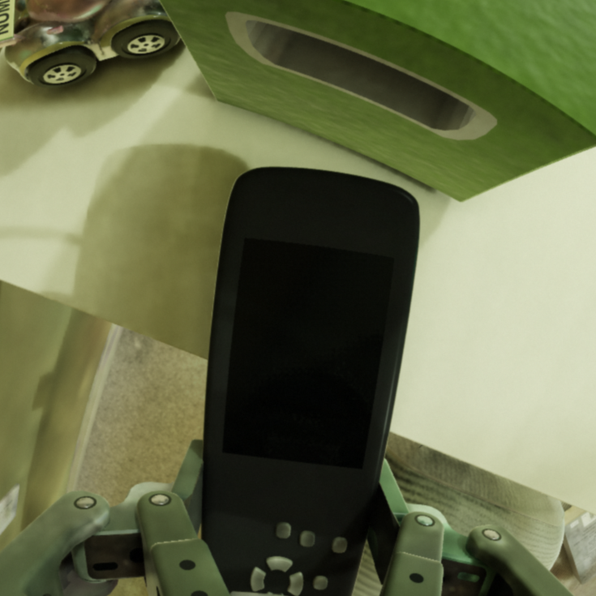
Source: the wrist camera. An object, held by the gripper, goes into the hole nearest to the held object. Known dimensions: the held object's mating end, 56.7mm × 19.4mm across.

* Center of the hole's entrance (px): (357, 75)
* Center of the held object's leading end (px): (330, 172)
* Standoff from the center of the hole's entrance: 23.3 mm
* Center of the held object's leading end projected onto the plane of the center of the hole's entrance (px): (361, 109)
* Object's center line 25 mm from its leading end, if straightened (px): (296, 246)
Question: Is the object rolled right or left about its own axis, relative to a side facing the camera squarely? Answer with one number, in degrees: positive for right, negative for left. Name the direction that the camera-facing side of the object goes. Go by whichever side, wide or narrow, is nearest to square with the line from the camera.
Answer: 1
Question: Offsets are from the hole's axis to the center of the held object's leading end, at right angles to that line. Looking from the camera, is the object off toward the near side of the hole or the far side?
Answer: Far side
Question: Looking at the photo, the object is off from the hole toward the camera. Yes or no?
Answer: No
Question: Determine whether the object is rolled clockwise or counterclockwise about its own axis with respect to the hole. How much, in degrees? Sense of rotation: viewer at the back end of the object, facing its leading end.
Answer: 0 deg
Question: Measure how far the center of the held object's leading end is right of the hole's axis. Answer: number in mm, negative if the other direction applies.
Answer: 5.2
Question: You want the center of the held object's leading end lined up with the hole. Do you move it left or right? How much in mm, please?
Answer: 5.2 mm left
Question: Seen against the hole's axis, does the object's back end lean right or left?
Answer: Right
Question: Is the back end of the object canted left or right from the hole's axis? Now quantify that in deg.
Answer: 16 deg right
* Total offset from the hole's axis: 22.3 mm
